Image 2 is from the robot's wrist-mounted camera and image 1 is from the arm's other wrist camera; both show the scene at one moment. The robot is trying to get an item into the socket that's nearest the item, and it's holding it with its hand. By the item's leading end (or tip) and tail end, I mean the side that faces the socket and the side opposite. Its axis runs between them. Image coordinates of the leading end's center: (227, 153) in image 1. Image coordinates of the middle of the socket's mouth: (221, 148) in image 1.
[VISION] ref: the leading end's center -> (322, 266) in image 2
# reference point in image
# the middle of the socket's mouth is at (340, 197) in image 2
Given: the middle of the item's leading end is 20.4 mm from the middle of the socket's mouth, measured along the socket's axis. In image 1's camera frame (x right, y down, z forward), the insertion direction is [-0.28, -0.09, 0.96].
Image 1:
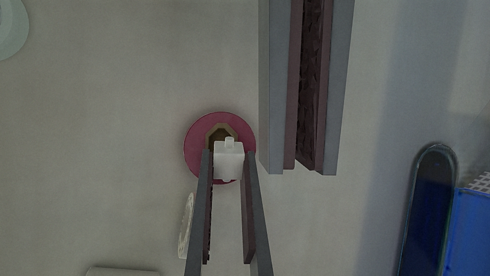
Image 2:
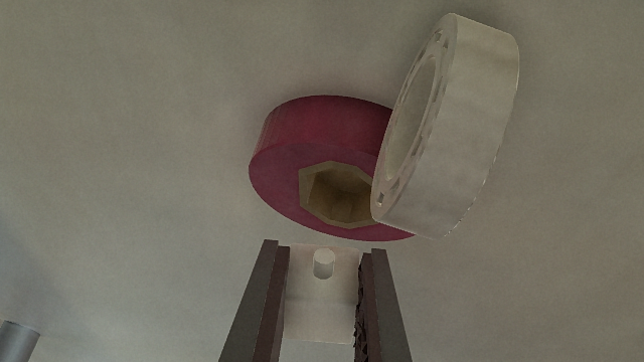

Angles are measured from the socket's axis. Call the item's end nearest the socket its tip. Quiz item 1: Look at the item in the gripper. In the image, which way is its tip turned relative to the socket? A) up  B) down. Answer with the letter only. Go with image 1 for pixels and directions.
A
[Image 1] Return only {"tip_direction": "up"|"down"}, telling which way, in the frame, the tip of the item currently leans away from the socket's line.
{"tip_direction": "up"}
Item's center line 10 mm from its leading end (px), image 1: (228, 161)
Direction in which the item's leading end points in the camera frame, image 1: [-0.10, -0.39, 0.91]
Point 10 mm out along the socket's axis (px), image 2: (331, 230)
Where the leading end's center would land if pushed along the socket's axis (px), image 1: (221, 148)
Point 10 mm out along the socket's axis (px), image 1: (224, 150)
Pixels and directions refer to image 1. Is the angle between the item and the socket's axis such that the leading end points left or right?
Right
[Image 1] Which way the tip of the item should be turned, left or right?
It should be turned to the left.
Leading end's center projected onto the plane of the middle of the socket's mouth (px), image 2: (340, 197)
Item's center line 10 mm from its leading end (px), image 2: (320, 298)
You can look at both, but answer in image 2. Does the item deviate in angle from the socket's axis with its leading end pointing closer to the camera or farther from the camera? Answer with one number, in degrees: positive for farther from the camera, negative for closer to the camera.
+19
